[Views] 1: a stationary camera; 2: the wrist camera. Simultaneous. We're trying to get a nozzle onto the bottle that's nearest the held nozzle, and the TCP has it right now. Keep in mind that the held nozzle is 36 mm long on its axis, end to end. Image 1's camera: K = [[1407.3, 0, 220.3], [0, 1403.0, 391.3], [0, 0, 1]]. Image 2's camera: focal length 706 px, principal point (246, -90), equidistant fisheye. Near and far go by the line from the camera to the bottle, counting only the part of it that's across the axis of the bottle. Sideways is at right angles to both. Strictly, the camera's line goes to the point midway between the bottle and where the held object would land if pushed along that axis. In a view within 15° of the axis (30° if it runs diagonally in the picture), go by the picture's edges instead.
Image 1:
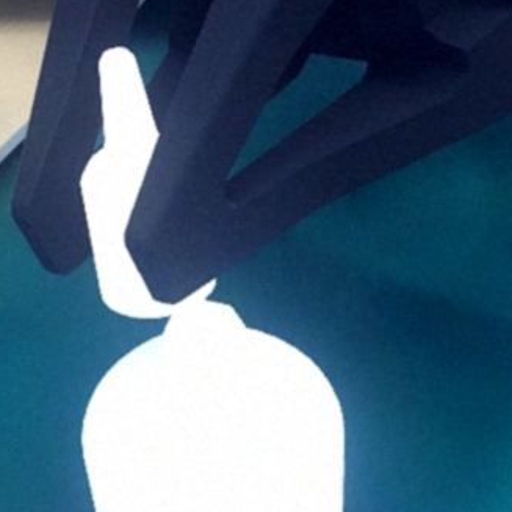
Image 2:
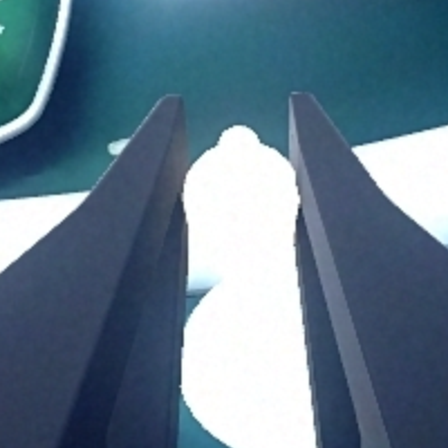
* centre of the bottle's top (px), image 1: (204, 330)
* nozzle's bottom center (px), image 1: (158, 283)
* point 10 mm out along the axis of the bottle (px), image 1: (201, 288)
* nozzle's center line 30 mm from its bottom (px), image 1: (126, 98)
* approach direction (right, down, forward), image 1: [0.04, 0.61, 0.79]
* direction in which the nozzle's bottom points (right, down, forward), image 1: [0.12, 0.78, 0.62]
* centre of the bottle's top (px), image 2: (257, 314)
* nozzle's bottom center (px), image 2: (242, 230)
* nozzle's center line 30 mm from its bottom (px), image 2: (233, 157)
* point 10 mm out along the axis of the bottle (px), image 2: (244, 295)
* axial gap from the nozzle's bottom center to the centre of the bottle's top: 0.0183 m
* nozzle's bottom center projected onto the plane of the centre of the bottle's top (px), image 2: (265, 272)
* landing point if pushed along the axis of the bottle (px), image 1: (167, 362)
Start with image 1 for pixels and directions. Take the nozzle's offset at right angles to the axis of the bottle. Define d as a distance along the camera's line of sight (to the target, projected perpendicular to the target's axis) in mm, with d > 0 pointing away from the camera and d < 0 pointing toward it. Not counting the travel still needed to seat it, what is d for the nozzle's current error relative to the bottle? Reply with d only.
-5.8
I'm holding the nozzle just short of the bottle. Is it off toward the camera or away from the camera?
It's off toward the camera.
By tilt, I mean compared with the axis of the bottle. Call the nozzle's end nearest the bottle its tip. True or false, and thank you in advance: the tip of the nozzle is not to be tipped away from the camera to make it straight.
False
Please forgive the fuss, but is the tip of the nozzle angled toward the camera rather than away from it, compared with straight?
Yes
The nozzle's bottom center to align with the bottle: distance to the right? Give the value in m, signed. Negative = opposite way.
+0.0063
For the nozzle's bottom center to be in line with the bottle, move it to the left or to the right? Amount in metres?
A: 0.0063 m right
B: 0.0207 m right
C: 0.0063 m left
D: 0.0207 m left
A
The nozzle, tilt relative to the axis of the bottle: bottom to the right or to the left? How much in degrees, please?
right, 3°
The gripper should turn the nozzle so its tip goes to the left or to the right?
So the tip goes to the left.
